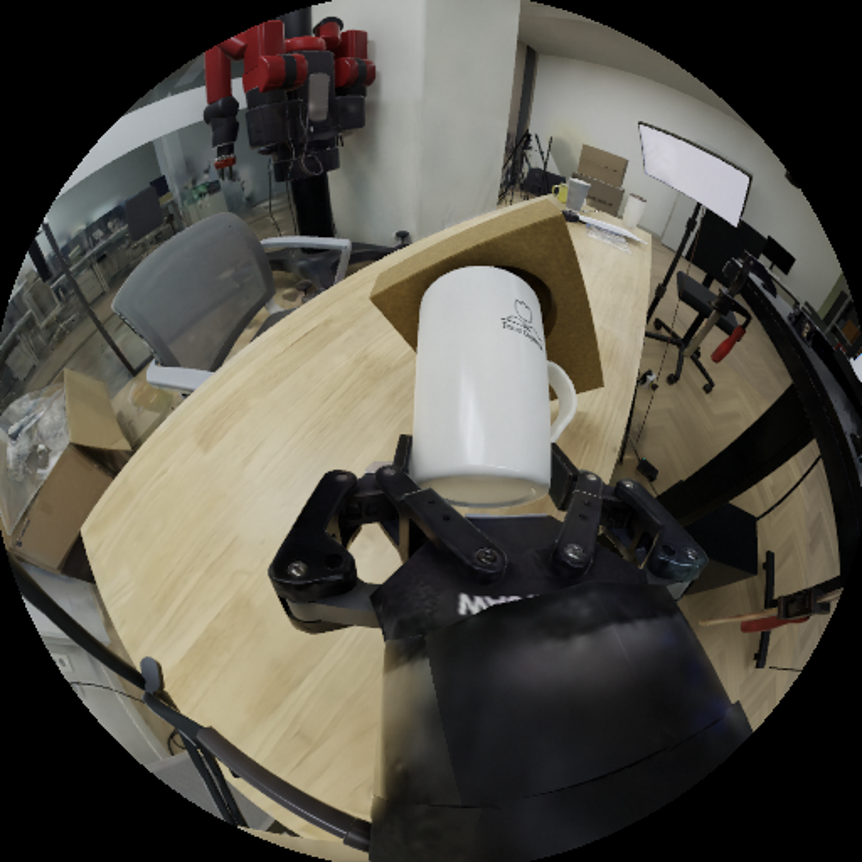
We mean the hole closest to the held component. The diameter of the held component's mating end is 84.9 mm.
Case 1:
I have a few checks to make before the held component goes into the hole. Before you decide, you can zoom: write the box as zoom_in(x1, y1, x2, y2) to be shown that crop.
zoom_in(190, 220, 630, 660)
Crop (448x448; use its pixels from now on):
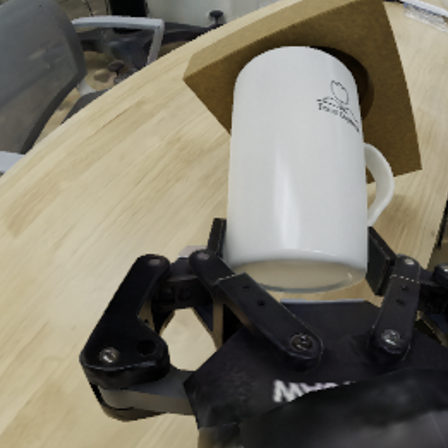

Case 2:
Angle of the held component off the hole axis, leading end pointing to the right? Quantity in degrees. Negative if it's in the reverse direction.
2

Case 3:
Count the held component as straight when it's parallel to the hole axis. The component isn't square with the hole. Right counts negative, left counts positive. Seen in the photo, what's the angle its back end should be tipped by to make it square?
-2°

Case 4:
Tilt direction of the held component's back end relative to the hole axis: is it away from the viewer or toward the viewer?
Away

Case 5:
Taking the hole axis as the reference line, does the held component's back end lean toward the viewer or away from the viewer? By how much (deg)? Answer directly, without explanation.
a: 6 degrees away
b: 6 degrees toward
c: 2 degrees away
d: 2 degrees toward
a

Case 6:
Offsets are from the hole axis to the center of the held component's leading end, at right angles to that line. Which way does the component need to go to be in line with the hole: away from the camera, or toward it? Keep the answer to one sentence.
It needs to go away from the camera.

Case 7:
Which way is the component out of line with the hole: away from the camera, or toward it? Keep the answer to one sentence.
It is out of line toward the camera.

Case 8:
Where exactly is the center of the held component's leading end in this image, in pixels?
(295, 96)

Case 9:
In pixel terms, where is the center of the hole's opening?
(315, 99)

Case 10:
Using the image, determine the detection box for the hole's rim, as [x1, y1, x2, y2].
[254, 46, 374, 141]

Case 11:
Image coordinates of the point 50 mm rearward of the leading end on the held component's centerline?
(297, 151)

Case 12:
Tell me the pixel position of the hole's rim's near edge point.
(308, 45)

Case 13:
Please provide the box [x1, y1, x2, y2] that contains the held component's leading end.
[234, 45, 356, 135]

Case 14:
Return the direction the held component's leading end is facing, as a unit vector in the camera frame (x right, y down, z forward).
[0.08, -0.89, 0.45]

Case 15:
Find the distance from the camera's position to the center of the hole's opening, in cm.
23.3 cm

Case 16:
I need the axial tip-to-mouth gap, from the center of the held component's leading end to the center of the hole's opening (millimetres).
7.3 mm

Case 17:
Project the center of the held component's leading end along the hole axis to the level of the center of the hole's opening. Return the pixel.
(295, 90)
